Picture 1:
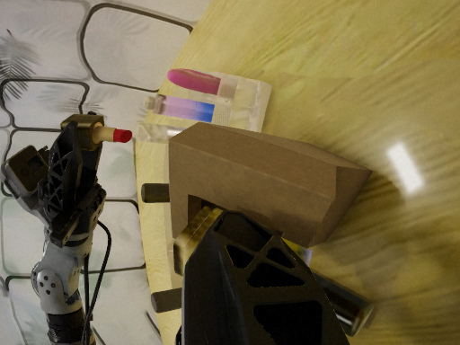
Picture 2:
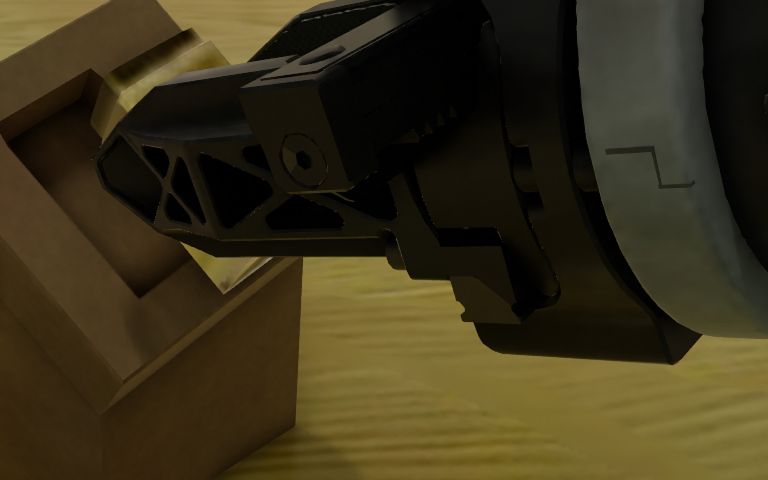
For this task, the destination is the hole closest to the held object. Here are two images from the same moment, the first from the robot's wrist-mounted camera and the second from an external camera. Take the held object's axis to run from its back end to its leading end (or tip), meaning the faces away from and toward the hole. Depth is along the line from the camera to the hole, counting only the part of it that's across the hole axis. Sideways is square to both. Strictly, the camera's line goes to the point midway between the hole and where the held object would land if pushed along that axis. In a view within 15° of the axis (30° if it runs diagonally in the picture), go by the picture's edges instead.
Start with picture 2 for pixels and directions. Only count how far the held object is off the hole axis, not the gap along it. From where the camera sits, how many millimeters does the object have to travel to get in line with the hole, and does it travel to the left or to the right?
13.8 mm, to the left

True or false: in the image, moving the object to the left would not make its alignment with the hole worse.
True

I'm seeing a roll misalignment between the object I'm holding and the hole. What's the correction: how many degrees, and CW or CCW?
2° CCW

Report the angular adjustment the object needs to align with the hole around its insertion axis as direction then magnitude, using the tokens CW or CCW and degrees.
CCW 2
